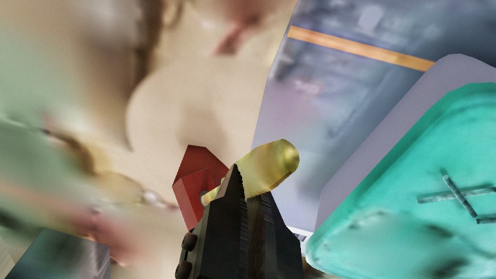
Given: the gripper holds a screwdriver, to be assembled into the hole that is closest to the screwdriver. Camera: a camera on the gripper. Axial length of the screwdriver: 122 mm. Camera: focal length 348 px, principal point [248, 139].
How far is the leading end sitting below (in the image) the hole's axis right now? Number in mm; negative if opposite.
0.9
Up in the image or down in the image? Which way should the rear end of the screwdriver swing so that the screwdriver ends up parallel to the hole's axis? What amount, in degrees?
1° down
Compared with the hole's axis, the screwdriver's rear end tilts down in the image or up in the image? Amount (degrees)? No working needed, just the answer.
1° up
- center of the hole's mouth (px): [206, 199]
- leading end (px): [204, 200]
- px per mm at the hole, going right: 1.6
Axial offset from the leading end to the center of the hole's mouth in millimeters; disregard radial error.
Hard to tell from nearly end-on: about 0 to 6 mm. A side view would help.
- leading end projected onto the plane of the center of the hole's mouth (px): [203, 201]
